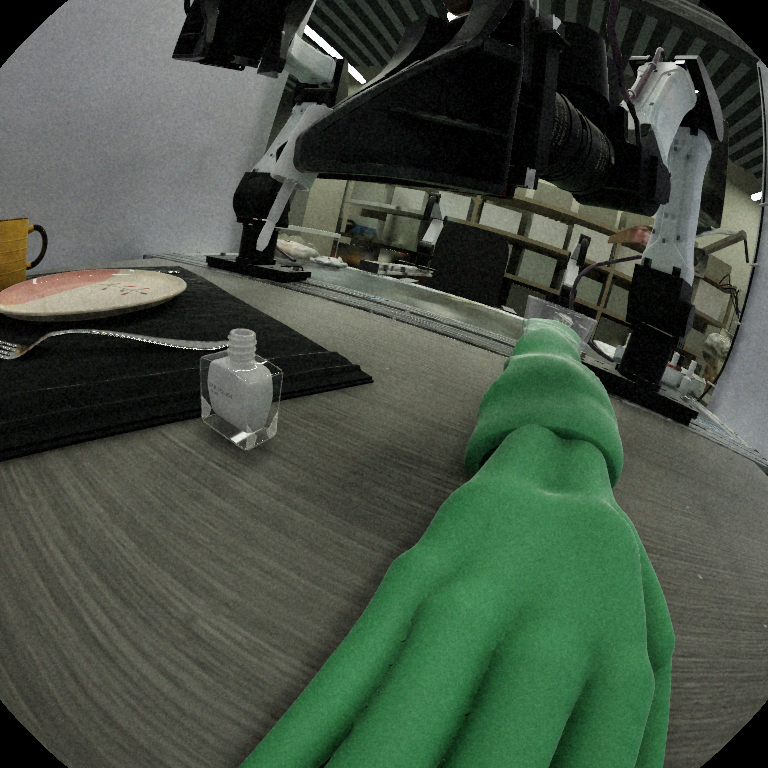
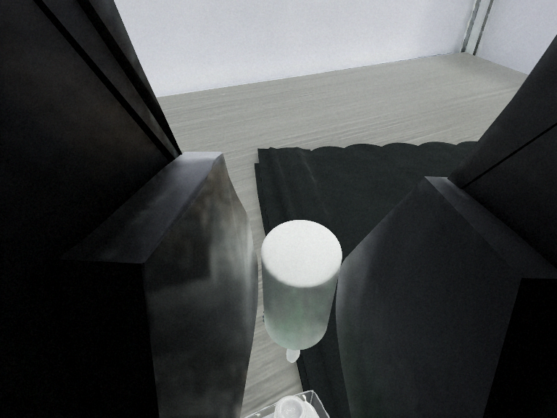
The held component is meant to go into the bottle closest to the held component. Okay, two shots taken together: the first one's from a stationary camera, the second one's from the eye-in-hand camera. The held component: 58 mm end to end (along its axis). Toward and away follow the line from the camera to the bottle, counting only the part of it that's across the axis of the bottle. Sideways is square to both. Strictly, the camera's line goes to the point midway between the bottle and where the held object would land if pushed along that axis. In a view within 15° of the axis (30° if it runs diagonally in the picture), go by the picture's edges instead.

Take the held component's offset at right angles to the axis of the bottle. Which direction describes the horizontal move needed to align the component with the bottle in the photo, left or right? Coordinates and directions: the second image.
Right
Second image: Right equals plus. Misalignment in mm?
-1.8 mm
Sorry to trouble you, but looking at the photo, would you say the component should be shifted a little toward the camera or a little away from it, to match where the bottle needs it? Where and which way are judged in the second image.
away
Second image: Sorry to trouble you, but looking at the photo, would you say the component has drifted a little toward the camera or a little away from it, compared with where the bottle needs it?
toward
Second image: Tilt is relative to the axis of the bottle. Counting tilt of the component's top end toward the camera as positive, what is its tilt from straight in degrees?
13.6°
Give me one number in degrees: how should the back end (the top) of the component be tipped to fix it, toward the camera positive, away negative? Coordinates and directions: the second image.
-13.6°
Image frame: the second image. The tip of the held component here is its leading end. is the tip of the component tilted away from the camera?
yes
